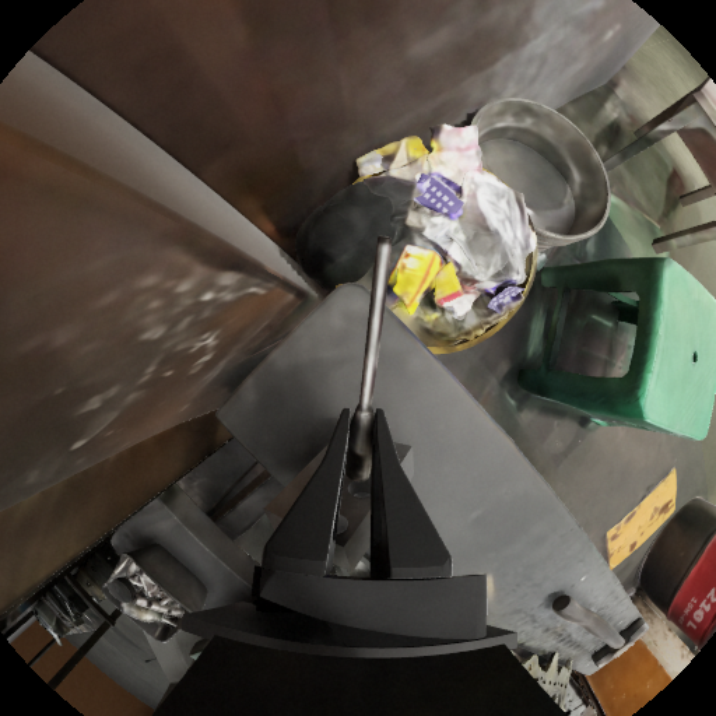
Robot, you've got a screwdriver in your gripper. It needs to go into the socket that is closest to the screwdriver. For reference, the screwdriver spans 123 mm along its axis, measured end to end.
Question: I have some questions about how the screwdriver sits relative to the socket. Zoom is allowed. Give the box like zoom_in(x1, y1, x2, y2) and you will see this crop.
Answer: zoom_in(270, 400, 420, 550)
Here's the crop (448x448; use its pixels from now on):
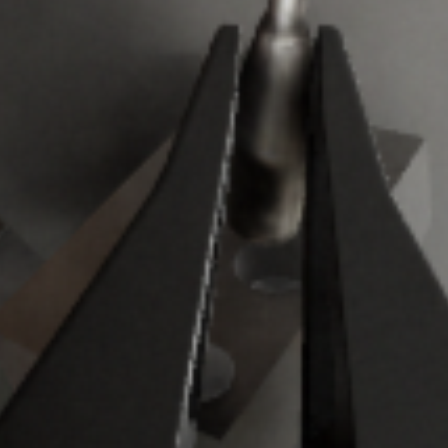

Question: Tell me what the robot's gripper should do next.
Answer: Tilt the screwdriver's tail end 11.5 deg left and 9.0 deg to the far side, pivoting on its leading end. Shift the screwdriver 0.7 mm right and 3.9 mm to the near side. Then guide it straight in.

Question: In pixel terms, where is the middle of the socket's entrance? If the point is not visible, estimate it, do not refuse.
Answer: [272, 265]

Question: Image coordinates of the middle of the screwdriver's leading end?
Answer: [259, 218]

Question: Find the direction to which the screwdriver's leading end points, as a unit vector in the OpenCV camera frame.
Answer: [-0.09, 0.86, 0.50]

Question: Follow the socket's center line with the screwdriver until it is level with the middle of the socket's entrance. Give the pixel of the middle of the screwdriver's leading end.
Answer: [266, 251]
